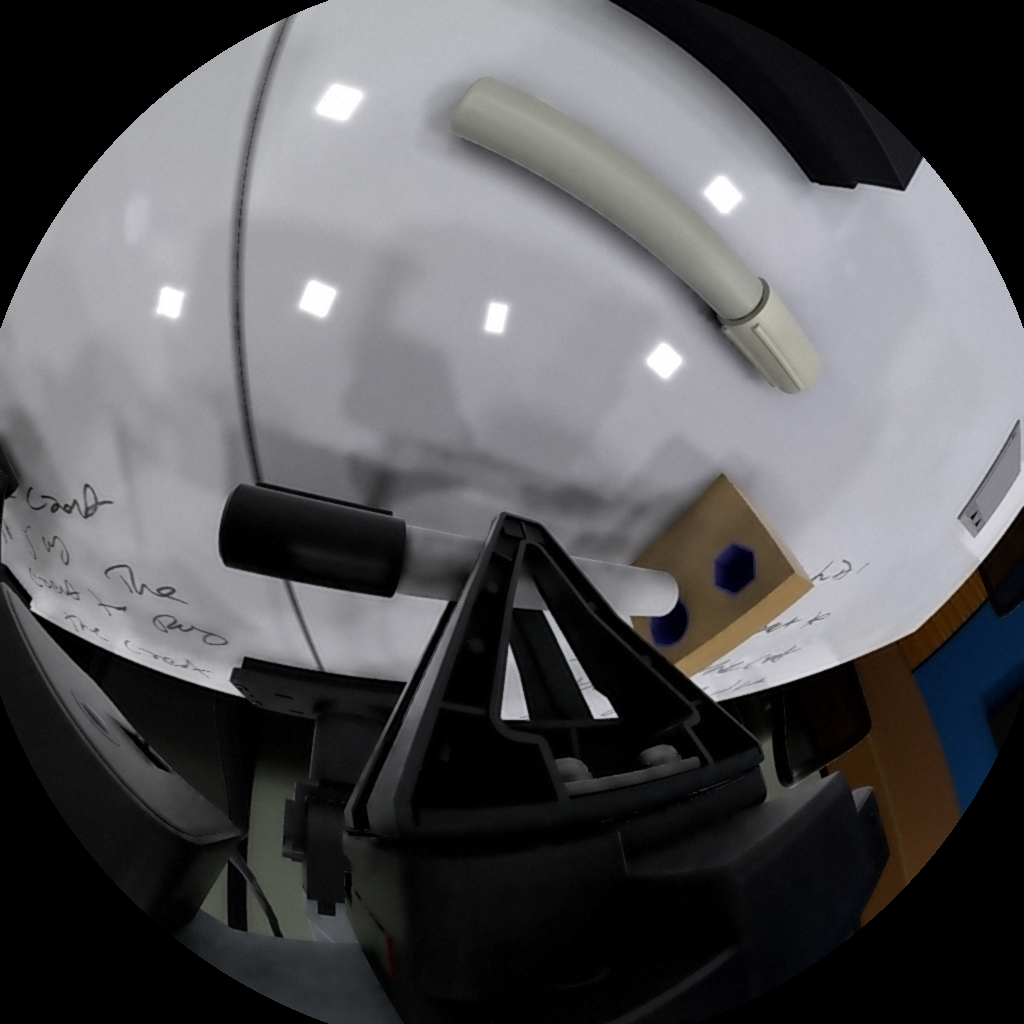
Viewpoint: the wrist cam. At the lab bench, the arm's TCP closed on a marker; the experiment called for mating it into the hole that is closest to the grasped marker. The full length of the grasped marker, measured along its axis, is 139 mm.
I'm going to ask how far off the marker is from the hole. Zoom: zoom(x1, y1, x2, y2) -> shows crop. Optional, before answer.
zoom(570, 510, 730, 670)
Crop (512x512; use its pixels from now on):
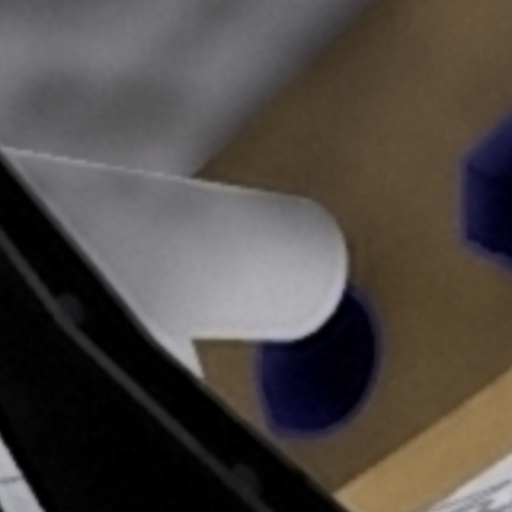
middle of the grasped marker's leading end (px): [296, 269]
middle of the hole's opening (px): [314, 361]
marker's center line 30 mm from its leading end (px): [115, 250]
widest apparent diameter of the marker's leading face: 142 px
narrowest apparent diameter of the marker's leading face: 108 px
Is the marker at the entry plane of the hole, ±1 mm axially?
no
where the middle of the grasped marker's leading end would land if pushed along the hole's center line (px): [357, 287]
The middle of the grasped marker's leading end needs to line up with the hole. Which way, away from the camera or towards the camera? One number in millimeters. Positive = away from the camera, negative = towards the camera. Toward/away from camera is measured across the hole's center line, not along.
3.5
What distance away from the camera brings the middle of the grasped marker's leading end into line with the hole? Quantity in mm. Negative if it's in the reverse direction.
3.5
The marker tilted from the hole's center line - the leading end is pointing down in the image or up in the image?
up
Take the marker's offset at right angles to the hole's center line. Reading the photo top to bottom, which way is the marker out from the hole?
Toward the top
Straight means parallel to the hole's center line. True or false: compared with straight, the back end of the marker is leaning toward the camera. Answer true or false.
true
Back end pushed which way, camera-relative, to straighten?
Away from the camera.
